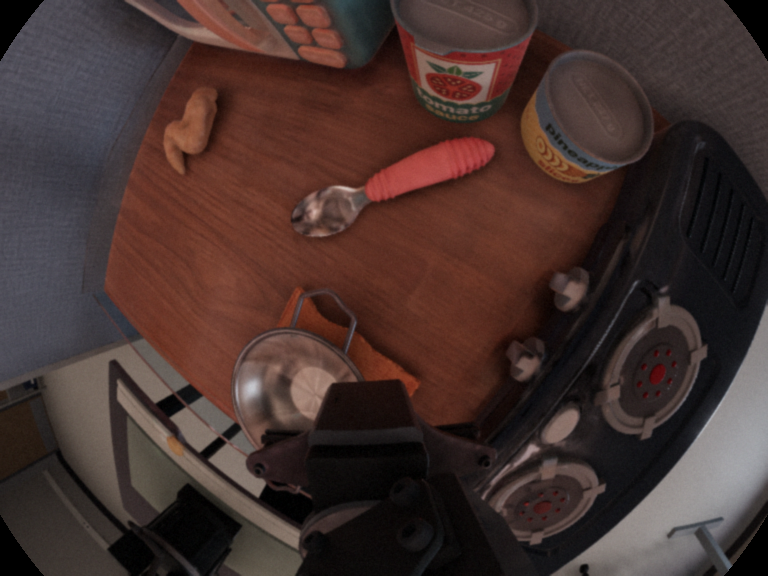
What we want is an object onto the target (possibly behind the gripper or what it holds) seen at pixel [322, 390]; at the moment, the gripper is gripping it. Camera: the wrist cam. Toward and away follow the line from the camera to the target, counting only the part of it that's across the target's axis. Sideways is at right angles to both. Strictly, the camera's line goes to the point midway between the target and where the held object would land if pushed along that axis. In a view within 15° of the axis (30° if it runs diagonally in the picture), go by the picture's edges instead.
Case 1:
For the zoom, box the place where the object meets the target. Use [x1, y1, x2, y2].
[160, 240, 490, 570]
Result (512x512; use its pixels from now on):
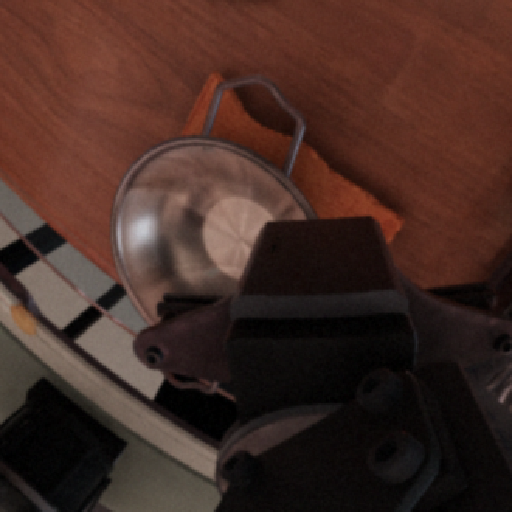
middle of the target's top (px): (252, 233)
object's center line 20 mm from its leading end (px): (221, 255)
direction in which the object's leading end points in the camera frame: [0.23, 0.00, 0.97]
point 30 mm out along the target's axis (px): (225, 265)
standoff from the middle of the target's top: 9.2 mm
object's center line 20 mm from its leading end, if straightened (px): (223, 261)
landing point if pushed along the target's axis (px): (250, 231)
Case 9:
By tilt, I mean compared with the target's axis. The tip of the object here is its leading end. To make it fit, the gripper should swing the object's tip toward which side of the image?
Left
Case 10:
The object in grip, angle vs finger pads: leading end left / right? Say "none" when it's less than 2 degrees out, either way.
right
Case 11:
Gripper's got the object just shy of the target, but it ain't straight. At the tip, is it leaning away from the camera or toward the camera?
Away
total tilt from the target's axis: 8 degrees
